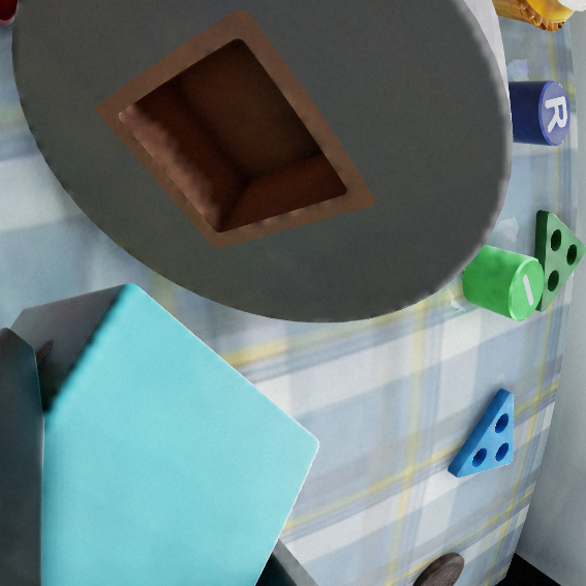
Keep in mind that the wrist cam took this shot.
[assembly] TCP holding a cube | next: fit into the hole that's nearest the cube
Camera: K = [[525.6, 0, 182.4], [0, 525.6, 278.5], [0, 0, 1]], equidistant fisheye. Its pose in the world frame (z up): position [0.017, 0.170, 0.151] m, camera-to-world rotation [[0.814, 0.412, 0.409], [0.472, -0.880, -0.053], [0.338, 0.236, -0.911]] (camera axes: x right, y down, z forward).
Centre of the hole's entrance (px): (227, 149)
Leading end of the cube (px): (161, 369)
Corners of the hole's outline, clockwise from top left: (116, 115), (239, 35), (350, 193), (217, 234)
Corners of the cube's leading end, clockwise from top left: (24, 304), (133, 275), (326, 441), (176, 419)
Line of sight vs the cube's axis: 74°
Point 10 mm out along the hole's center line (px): (204, 183)
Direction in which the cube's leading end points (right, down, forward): [0.46, -0.77, 0.44]
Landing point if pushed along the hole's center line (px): (279, 155)
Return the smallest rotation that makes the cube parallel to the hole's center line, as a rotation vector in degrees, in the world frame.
[-6, 0, -3]
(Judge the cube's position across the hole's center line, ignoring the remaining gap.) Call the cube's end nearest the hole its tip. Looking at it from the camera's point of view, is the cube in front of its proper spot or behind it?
front
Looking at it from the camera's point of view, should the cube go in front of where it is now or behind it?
behind
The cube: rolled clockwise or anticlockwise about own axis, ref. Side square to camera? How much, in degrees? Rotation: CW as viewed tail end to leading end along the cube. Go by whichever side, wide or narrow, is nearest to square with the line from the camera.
Clockwise, 29°
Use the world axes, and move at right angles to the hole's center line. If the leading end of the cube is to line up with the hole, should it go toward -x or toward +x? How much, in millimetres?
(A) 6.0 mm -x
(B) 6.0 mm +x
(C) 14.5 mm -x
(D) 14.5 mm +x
A
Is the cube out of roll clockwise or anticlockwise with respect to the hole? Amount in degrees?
Anticlockwise, 3°
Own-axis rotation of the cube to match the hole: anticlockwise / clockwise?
Clockwise
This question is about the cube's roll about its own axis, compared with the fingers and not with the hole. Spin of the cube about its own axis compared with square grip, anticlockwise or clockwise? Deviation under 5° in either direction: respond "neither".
neither
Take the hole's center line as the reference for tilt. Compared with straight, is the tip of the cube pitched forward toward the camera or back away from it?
The tip is pitched forward toward the camera.
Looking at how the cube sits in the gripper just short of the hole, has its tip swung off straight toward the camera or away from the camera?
Its tip has swung 7° toward the camera.
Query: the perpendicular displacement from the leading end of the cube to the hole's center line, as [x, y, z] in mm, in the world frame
[-6.0, -2.5, -7.2]
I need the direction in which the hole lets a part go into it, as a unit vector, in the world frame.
[0.28, 0.81, -0.52]
